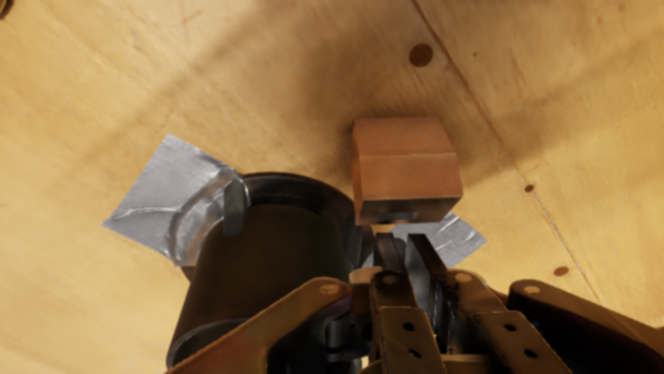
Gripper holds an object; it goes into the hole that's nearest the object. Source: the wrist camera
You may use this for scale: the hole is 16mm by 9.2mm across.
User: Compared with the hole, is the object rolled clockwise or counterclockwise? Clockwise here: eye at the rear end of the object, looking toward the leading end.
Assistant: clockwise
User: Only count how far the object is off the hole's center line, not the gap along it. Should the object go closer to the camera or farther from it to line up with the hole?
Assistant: Closer
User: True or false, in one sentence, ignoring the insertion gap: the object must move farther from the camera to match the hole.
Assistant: False, it must not move farther from the camera.
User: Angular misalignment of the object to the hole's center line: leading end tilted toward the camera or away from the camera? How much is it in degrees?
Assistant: 0°
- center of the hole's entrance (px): (395, 216)
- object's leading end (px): (395, 238)
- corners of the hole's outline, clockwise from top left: (377, 213), (418, 212), (413, 219), (374, 220)
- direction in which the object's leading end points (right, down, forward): [0.01, -0.93, 0.37]
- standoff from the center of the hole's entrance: 5.1 mm
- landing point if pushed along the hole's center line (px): (393, 226)
